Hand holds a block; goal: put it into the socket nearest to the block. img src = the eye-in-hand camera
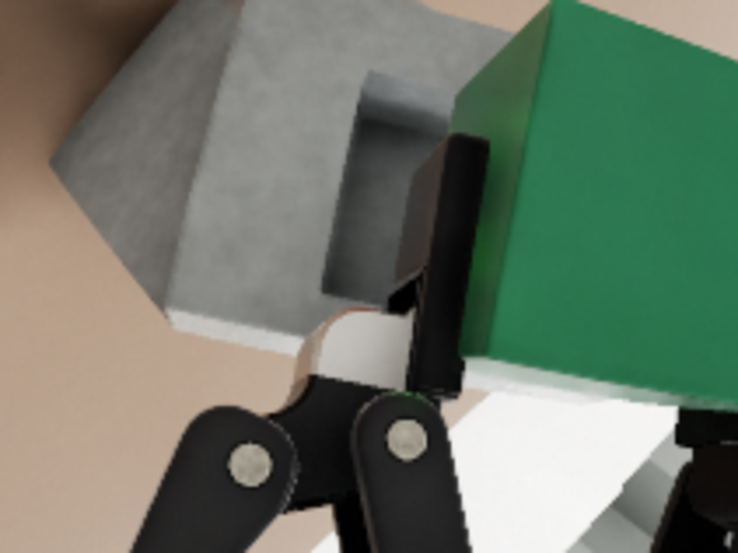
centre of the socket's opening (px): (456, 202)
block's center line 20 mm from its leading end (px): (599, 239)
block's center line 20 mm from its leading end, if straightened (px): (596, 225)
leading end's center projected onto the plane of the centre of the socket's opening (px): (505, 283)
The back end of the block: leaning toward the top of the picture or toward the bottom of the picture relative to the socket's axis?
down
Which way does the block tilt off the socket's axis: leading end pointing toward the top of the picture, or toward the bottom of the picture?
up
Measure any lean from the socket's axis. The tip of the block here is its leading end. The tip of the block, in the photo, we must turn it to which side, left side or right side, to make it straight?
right
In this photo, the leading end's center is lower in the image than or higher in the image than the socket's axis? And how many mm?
16 mm lower
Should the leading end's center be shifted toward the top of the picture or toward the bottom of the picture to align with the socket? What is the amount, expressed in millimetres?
16 mm up
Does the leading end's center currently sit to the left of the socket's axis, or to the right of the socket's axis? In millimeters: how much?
11 mm right
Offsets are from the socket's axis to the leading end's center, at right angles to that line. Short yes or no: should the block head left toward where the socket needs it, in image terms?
Yes
